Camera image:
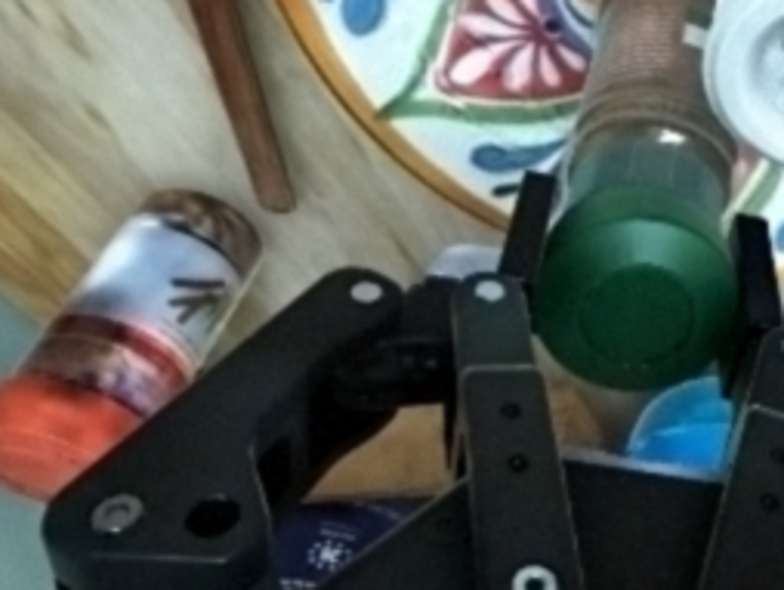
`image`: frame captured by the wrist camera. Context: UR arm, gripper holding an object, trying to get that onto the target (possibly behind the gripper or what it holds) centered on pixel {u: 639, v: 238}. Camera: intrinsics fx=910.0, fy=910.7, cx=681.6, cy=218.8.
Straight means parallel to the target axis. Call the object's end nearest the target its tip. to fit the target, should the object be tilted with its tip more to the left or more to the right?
right
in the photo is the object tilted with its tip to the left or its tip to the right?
left
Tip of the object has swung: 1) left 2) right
1
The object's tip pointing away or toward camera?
away
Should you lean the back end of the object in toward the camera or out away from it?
away
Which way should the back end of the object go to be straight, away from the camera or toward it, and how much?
Away from the camera, 19 degrees.
